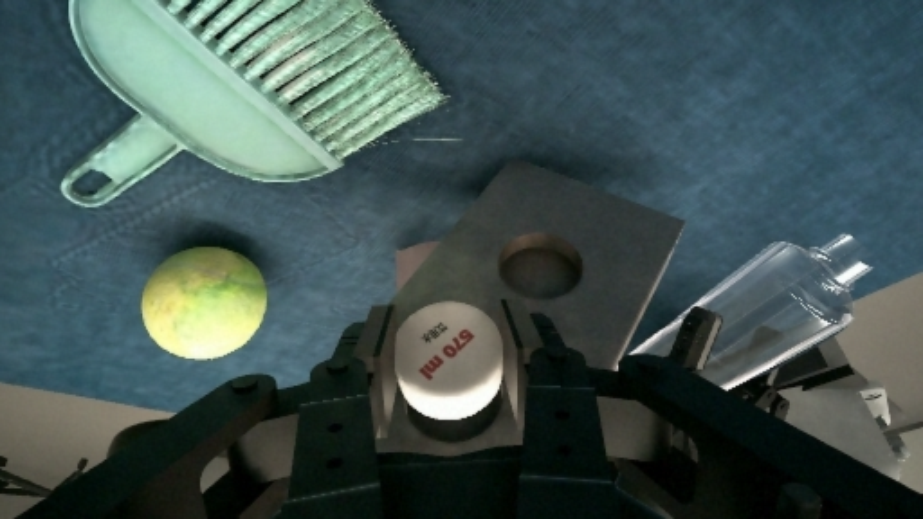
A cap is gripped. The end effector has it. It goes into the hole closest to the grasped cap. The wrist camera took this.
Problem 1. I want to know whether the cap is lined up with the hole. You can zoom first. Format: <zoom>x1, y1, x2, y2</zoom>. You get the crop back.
<zoom>300, 249, 570, 519</zoom>
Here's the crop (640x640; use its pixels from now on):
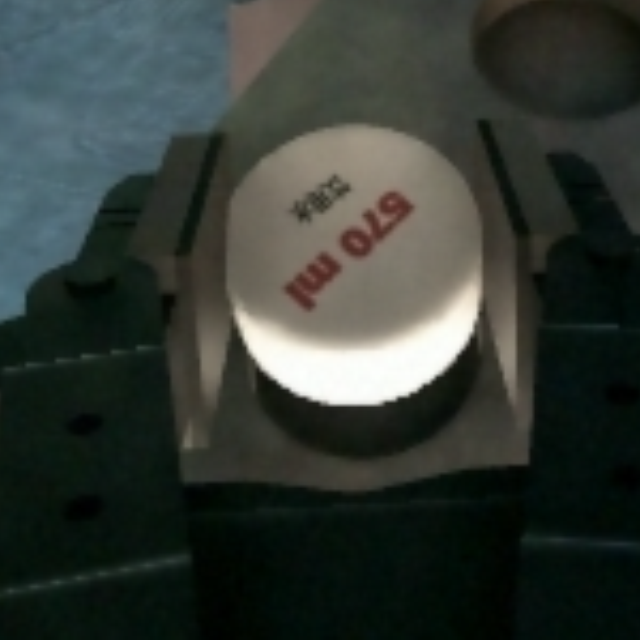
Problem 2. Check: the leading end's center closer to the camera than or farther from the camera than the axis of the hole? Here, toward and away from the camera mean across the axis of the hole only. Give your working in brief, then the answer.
Leading end at [358, 291], hole at [364, 342]
Gap along the axis ≈ 30.3 mm
Pushed straight in, it lands at [372, 378]
Its miss has a component of 37.2 px closer to the camera
Scale that way ≈ 6.17 px/mm
Offset = 37.2 / 6.17 = 6.0 mm
Answer: Closer
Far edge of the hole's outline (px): [347, 238]
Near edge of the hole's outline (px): [383, 459]
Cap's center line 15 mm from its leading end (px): [349, 238]
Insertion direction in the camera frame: [0.05, 0.61, 0.79]
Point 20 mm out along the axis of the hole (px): [354, 285]
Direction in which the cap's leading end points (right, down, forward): [0.05, 0.61, 0.79]
